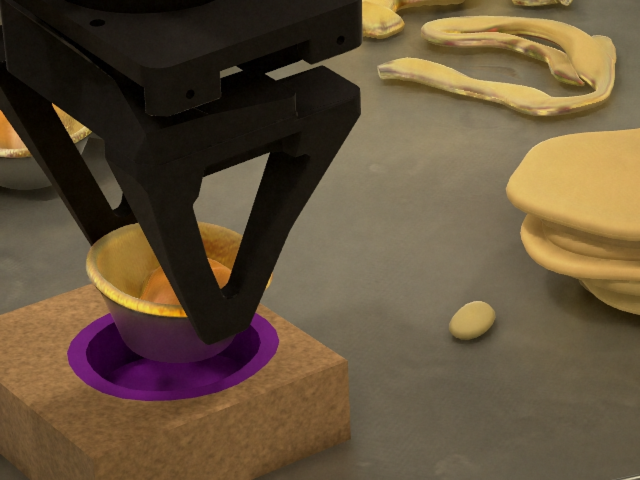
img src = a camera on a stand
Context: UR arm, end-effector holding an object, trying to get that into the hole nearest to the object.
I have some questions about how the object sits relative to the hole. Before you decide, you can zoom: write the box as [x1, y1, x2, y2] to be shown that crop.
[20, 160, 330, 470]
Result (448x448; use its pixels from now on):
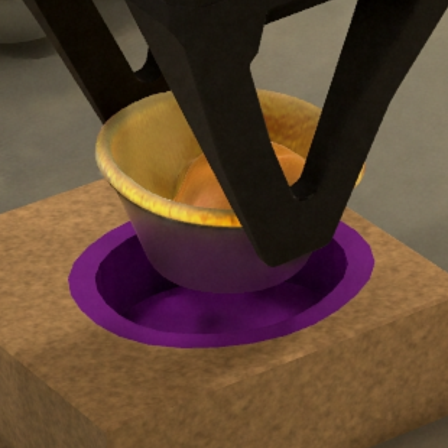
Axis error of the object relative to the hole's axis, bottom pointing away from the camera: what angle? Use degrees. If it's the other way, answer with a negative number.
2
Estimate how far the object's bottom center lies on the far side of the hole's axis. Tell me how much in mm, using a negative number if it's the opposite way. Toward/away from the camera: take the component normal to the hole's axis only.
0.3
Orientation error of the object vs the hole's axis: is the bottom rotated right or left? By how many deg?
5 deg left
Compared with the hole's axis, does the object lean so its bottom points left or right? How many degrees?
5 deg left
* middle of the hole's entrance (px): (221, 271)
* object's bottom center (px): (227, 257)
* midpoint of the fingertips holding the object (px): (222, 197)
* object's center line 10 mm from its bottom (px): (229, 212)
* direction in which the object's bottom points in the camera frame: [-0.05, 0.88, 0.46]
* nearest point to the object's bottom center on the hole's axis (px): (220, 258)
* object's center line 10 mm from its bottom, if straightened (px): (224, 212)
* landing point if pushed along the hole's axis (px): (228, 269)
